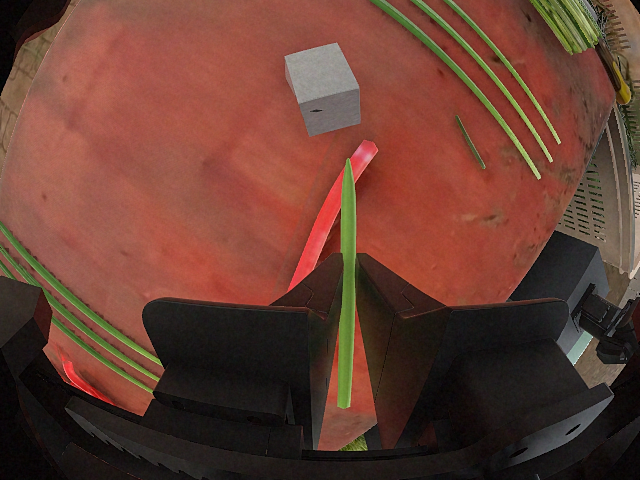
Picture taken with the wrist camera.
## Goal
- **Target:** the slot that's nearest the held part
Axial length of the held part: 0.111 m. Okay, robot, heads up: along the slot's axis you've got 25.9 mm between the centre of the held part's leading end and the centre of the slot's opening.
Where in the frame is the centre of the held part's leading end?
[348, 158]
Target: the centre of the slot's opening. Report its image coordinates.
[316, 110]
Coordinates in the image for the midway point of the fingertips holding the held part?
[346, 265]
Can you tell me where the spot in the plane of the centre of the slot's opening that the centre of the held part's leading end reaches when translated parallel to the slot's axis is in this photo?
[333, 116]
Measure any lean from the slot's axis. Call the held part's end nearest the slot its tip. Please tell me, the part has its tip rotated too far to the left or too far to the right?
Too far to the right.
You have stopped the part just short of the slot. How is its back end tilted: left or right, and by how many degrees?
Left, 15°
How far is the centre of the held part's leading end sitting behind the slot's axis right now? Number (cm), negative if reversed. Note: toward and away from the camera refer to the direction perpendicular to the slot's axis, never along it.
0.88
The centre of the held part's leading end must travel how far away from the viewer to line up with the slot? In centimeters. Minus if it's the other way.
-0.88
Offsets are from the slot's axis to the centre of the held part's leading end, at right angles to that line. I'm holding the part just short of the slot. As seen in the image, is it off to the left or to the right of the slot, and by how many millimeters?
To the right, 7.1 mm
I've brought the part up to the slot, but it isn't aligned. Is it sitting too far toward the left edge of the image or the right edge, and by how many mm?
The right edge, 7.1 mm
